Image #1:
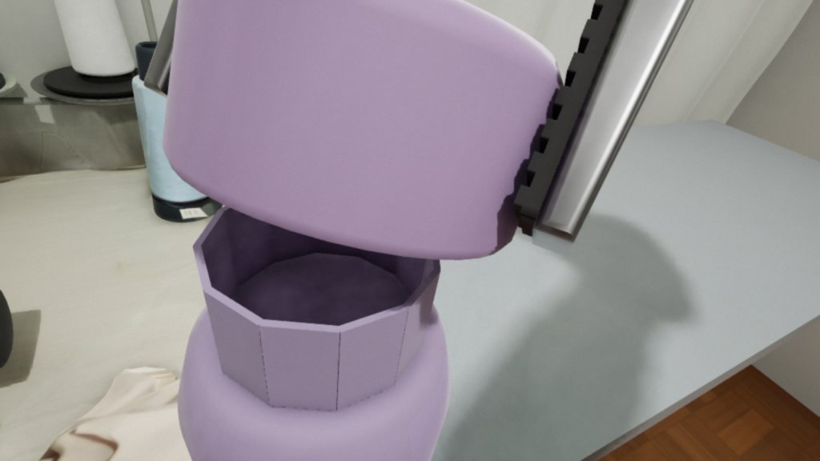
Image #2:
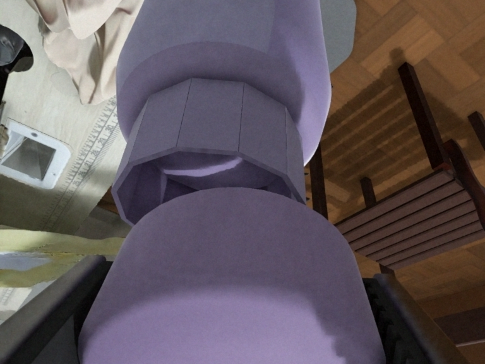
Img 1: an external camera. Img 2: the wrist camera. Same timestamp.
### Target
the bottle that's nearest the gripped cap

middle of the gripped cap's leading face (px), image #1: (351, 189)
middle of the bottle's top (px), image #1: (325, 238)
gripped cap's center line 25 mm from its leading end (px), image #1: (391, 35)
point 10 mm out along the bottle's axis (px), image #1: (325, 198)
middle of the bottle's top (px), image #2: (209, 212)
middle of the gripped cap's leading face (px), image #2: (237, 282)
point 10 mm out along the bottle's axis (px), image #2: (204, 247)
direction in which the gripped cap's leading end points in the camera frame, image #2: [0.05, -0.52, 0.85]
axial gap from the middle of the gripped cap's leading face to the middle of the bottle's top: 17 mm
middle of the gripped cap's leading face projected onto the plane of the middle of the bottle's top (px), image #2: (241, 222)
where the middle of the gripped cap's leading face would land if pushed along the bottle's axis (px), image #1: (347, 263)
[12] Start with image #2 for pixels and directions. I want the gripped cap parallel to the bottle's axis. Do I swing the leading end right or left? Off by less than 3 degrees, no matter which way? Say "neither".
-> neither
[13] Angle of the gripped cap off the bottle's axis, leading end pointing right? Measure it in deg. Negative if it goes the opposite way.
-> 1
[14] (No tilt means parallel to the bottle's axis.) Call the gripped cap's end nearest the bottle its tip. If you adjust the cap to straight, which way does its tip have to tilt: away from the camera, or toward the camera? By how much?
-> Toward the camera, 20 degrees
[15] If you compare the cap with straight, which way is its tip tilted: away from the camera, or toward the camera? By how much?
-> Away from the camera, 20 degrees
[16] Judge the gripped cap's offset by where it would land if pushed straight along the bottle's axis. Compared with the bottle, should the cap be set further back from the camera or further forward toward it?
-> Further forward
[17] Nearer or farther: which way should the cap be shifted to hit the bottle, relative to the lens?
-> Nearer
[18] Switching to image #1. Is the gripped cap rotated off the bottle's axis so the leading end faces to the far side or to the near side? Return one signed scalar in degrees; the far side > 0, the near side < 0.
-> -17
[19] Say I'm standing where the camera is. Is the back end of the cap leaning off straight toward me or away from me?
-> Away
